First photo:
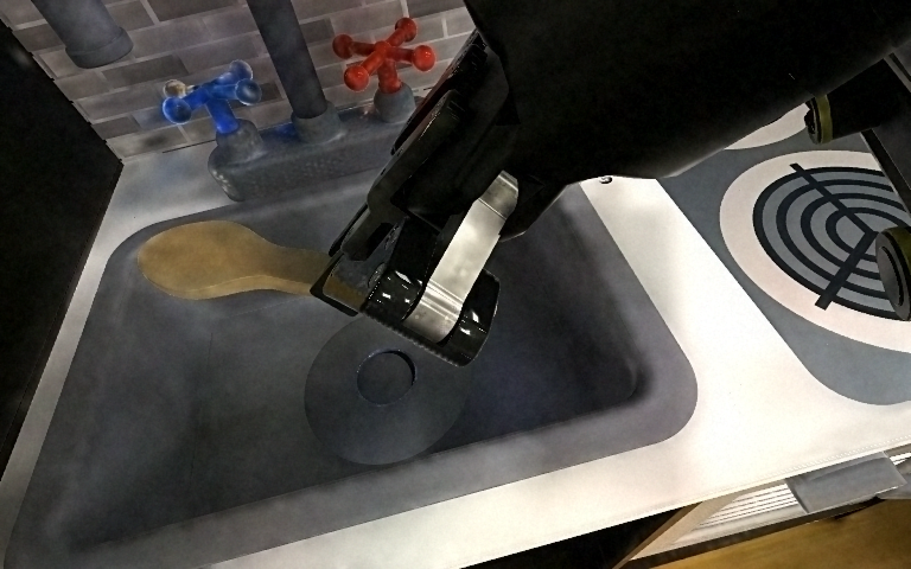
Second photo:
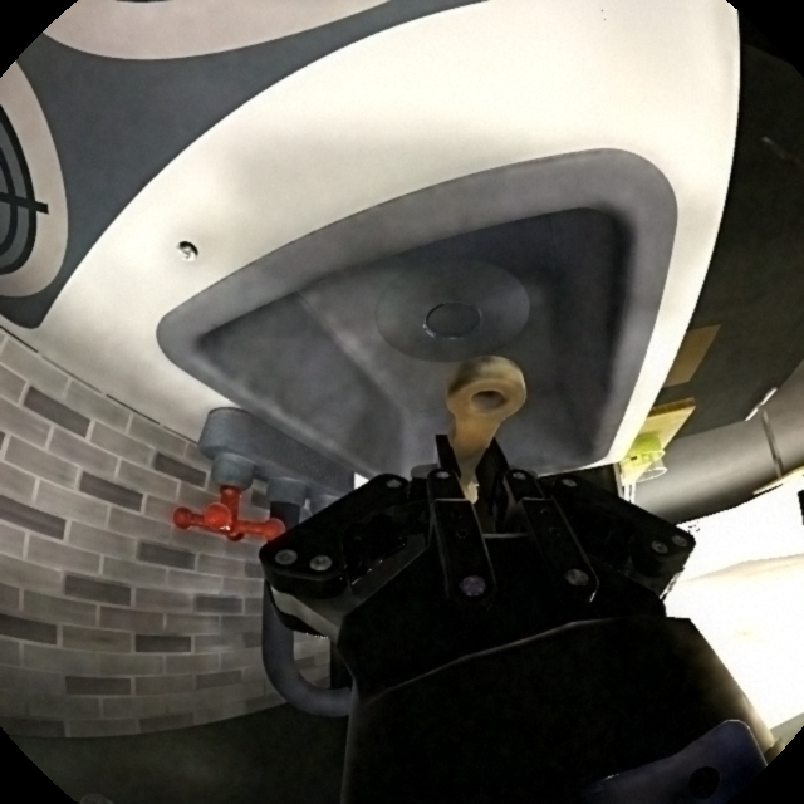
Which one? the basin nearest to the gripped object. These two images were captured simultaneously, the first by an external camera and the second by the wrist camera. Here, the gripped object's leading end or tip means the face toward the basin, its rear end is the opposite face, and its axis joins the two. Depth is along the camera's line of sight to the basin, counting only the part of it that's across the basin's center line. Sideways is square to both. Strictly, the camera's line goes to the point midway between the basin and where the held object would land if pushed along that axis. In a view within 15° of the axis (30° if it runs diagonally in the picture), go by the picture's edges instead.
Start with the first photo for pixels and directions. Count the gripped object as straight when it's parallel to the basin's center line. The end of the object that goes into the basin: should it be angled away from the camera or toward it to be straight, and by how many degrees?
Toward the camera, 4°
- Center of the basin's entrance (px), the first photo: (344, 302)
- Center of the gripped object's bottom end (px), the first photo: (311, 285)
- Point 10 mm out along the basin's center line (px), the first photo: (337, 289)
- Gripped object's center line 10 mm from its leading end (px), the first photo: (305, 270)
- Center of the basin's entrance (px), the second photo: (459, 425)
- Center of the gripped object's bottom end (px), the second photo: (462, 458)
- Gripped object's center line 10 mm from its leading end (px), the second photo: (463, 475)
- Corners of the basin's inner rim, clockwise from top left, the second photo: (178, 346), (637, 196), (589, 461), (403, 489)
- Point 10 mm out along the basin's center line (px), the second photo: (460, 443)
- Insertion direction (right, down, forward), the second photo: [0.00, -0.88, 0.47]
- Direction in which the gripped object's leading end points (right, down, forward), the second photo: [0.02, -0.81, 0.58]
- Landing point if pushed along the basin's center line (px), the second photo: (460, 433)
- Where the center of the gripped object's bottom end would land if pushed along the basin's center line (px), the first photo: (323, 305)
